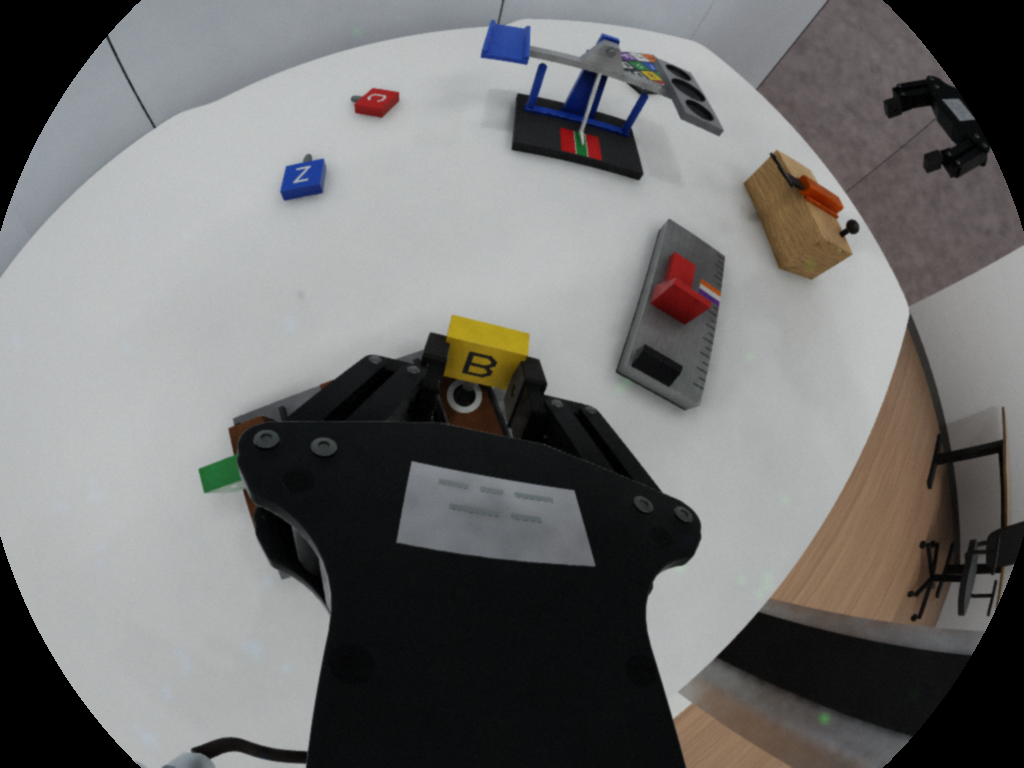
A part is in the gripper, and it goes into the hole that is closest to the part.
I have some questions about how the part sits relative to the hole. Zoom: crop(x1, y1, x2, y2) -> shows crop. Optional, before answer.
crop(420, 330, 520, 430)
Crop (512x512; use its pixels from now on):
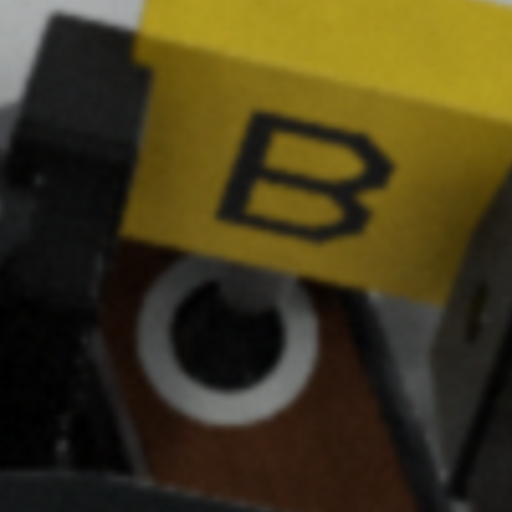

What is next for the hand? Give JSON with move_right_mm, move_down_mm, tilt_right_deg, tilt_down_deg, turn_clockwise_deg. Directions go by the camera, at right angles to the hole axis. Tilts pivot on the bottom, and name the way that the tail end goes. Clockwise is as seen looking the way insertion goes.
{"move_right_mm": -1.3, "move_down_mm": 3.3, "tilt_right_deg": -6, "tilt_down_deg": 14, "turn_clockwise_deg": 0}

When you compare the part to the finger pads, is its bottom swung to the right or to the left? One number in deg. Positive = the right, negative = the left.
1
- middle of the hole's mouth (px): [228, 336]
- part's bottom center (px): [248, 288]
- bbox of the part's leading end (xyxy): [215, 258, 281, 318]
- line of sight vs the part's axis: 30°
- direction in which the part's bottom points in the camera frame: [-0.29, 0.47, 0.83]

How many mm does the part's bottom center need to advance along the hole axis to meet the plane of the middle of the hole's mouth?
Can't tell exactly when looking along the axis: probably 0 to 10 mm. A look from the side would settle it.
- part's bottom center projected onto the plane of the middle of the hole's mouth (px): [246, 294]
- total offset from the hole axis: 4 mm
